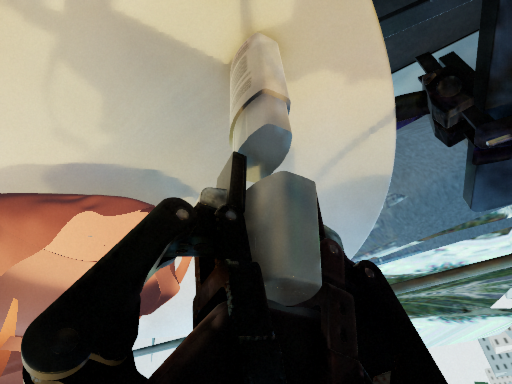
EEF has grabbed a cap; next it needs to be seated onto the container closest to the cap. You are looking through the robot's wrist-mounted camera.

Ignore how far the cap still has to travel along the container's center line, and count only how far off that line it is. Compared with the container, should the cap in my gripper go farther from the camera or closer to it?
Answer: It should go closer to the camera.
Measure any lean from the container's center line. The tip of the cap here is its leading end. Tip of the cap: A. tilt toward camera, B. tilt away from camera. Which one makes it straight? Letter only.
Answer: B
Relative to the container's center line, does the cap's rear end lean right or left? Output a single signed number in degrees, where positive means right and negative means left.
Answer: -6
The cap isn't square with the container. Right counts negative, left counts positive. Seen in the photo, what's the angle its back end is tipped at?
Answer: 6°
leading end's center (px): (272, 200)
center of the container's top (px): (260, 156)
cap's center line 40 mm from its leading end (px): (270, 288)
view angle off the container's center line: 42 degrees
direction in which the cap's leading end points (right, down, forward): [0.05, -0.83, 0.56]
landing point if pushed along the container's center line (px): (268, 159)
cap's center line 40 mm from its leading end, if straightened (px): (281, 283)
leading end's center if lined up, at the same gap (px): (263, 197)
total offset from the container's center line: 5 mm
